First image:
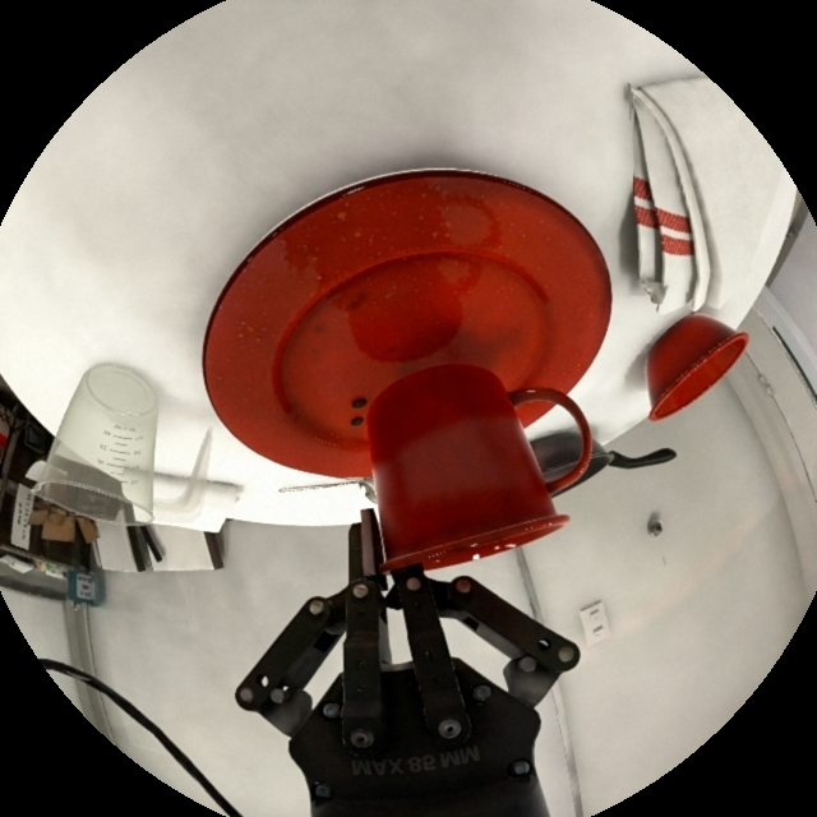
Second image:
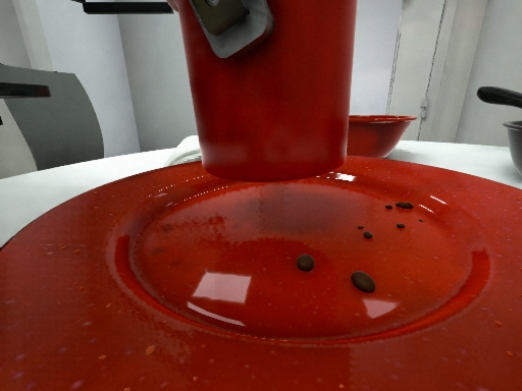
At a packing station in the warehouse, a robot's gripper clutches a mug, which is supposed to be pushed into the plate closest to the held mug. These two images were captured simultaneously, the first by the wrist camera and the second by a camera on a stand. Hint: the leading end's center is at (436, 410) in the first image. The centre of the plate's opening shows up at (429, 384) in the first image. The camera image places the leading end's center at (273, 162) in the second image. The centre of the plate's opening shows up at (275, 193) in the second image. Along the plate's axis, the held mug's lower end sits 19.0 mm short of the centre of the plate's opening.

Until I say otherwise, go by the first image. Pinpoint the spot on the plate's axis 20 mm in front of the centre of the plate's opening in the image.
(437, 412)

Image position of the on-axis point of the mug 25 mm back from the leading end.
(447, 449)

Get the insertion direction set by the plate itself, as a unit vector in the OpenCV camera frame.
[-0.22, -0.83, 0.51]

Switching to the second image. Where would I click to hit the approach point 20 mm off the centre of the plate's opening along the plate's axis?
(275, 160)

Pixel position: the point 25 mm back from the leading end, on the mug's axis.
(271, 117)

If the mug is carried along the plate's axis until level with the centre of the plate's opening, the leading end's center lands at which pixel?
(273, 193)

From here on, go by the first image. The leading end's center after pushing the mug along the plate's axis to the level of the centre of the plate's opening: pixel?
(428, 383)

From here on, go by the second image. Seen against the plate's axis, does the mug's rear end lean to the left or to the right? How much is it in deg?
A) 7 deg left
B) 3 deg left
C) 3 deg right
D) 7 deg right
B

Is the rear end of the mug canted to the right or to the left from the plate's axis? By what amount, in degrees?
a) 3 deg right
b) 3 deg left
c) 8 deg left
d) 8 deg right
b

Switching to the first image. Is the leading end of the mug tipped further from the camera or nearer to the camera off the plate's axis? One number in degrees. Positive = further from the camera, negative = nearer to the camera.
2
